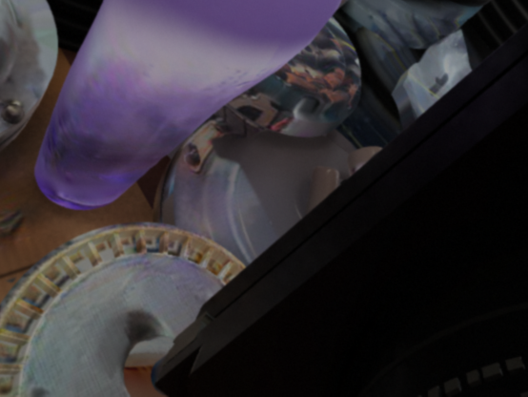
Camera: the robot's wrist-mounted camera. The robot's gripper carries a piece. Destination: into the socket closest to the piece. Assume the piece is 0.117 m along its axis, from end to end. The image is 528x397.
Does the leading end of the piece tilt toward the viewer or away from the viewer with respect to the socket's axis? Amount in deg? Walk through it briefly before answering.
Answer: Leading end at x=166, y=377
10 mm back along its center line: x=180, y=366
If it were straight, that would be at x=177, y=371
The difference has a component of 5.5 px away from the viewer
At about 2.6 px/mm, that's 5.5 / 2.6 = 2.1 mm
Its back end leans asin(2.1 / 10) = 12° that way, so its leading end points toward the viewer
Answer: 12° toward
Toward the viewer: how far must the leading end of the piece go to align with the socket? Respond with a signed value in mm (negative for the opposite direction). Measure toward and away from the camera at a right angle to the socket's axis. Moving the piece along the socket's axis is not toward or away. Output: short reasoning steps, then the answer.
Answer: Leading end at x=166, y=377, socket at x=158, y=371
Gap along the axis ≈ 3.2 mm
Pushed straight in, it lands at x=163, y=379
Its miss has a component of 0.9 px away from the viewer
Scale that way ≈ 2.58 px/mm
Offset = 0.9 / 2.58 = 0.3 mm
Answer: 0.3
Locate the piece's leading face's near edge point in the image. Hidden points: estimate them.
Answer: x=152, y=385
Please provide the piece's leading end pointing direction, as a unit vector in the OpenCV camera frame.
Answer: [-0.67, 0.61, 0.43]
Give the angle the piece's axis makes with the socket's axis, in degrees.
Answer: 13
